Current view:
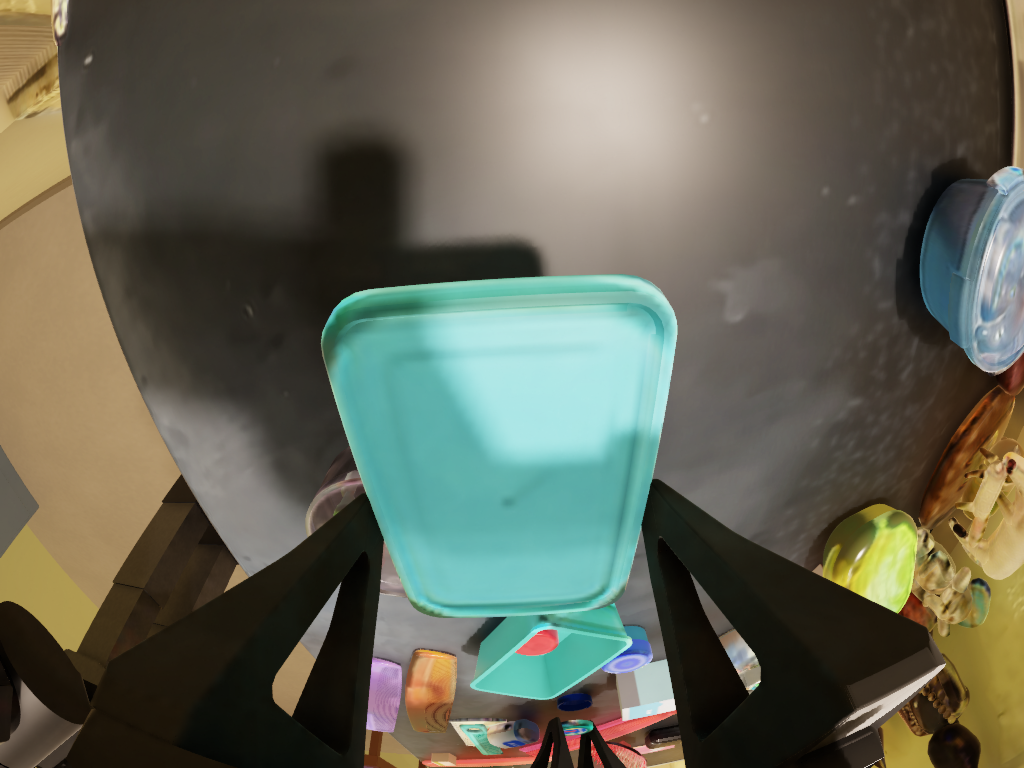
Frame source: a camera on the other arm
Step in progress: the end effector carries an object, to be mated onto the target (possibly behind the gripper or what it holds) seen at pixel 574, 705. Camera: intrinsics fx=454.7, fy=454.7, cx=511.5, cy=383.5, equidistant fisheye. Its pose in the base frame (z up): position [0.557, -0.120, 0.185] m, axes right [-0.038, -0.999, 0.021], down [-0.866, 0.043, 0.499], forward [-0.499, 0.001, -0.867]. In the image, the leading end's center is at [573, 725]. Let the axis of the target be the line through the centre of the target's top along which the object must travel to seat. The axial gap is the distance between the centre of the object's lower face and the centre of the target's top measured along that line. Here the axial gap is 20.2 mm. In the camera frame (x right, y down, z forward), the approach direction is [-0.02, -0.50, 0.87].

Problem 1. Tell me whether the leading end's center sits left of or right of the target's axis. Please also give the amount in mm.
2.9 mm left

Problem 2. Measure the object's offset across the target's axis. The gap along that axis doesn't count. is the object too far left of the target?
yes

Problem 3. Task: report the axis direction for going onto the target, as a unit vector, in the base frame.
[0.00, 0.00, -1.00]

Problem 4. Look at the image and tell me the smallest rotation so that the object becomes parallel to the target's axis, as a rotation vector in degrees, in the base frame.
[2, 0, 0]

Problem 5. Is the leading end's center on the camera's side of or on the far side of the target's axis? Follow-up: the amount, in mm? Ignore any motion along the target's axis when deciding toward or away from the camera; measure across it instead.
Can't tell exactly from this view: probably between 3.0 mm to the camera's side and 11.0 mm to the far side. I'd look again from closer, or from another side.

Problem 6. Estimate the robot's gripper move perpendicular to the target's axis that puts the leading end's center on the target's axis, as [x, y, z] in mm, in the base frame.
[3.3, -2.6, 0.0]

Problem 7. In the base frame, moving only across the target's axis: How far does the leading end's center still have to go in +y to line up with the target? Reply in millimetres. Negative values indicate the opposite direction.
-2.6

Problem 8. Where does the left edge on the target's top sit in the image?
[556, 707]

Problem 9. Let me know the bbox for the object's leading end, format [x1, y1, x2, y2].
[554, 719, 592, 730]

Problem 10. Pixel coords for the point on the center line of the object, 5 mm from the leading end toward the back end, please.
[574, 729]

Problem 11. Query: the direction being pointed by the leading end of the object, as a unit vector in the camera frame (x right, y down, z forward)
[0.01, -0.50, 0.87]

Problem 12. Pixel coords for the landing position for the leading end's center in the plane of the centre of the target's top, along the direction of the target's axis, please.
[571, 707]

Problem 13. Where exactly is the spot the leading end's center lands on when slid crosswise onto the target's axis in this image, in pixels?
[576, 724]
